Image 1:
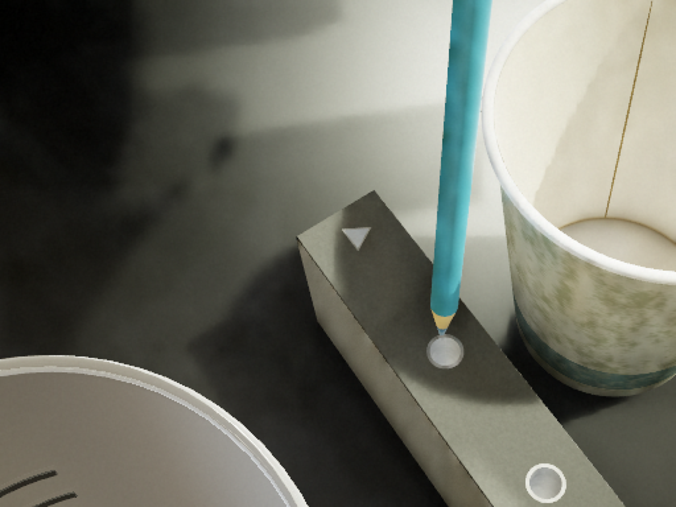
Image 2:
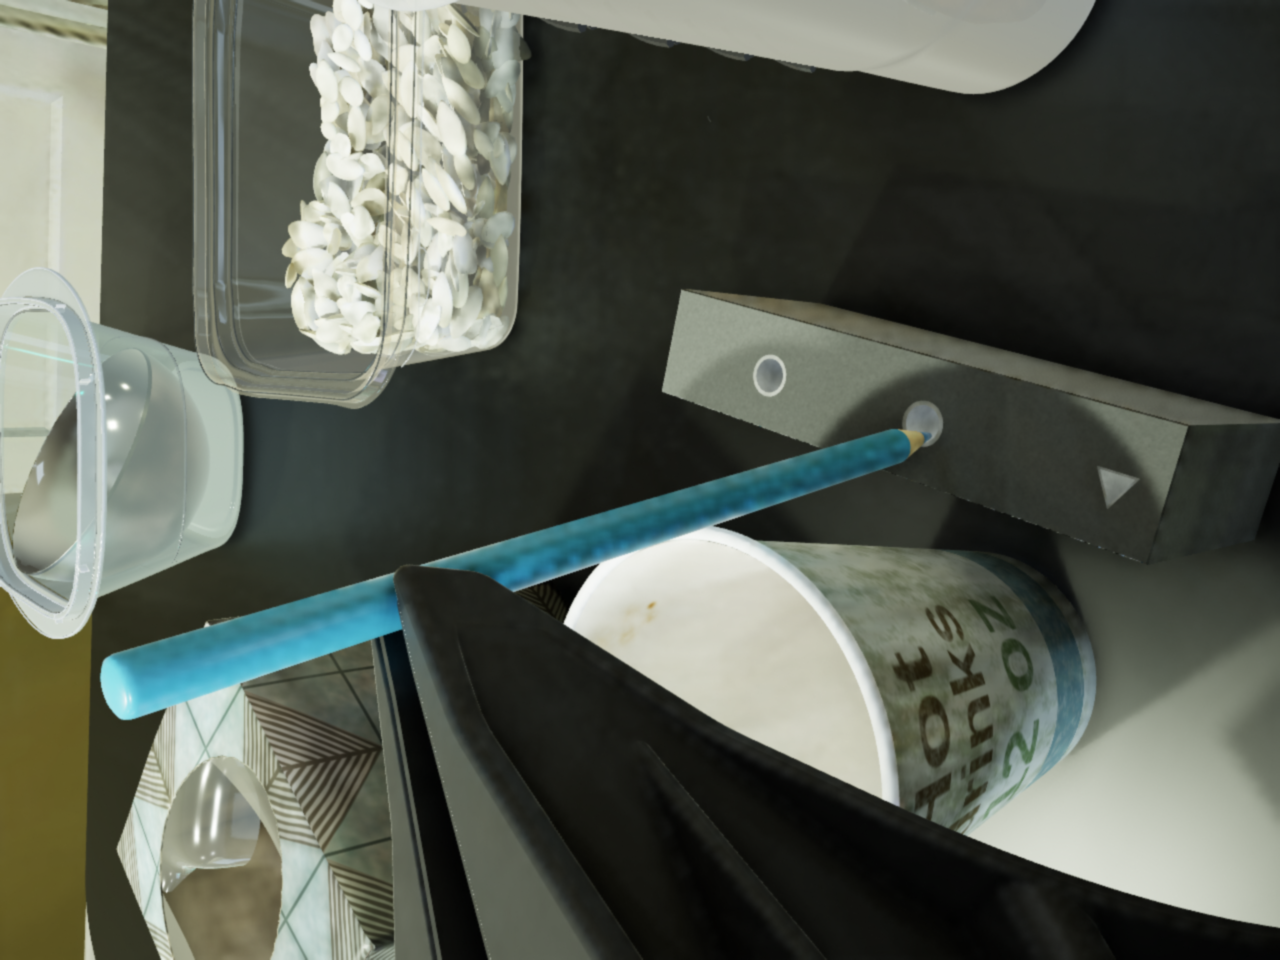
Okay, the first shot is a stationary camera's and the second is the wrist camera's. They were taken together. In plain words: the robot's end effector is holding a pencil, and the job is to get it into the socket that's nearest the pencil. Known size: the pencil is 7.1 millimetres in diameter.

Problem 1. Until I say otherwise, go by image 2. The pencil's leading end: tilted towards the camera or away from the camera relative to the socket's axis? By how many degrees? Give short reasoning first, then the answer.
Leading end at x=929, y=435
50 mm back along its center line: x=795, y=476
If it were straight, that would be at x=783, y=439
The difference has a component of 10.1 px towards the camera
At about 4.42 px/mm, that's 10.1 / 4.42 = 2.3 mm
Its tail end leans asin(2.3 / 50) = 3° that way, so its leading end points away from the camera
=> Away, 3°
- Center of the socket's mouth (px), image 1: x=445, y=351
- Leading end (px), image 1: x=441, y=334
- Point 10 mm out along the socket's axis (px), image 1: x=445, y=336
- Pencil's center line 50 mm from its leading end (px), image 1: x=451, y=222
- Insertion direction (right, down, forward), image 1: [0.09, 0.46, 0.88]
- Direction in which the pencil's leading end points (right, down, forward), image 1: [0.03, 0.58, 0.82]
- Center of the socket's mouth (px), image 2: x=922, y=423
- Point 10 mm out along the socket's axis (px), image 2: x=896, y=424
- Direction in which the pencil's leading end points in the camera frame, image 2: [0.66, -0.18, 0.73]
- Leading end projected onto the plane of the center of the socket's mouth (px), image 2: x=935, y=435
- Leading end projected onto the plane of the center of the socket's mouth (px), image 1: x=441, y=337
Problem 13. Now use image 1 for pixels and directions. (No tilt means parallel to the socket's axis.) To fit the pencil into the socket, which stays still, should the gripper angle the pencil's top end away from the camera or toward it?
Angle the top end 8 degrees toward the camera.
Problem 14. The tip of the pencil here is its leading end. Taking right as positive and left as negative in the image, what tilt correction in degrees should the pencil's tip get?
3°
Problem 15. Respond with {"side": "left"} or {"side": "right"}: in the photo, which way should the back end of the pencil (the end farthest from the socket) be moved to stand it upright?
{"side": "left"}
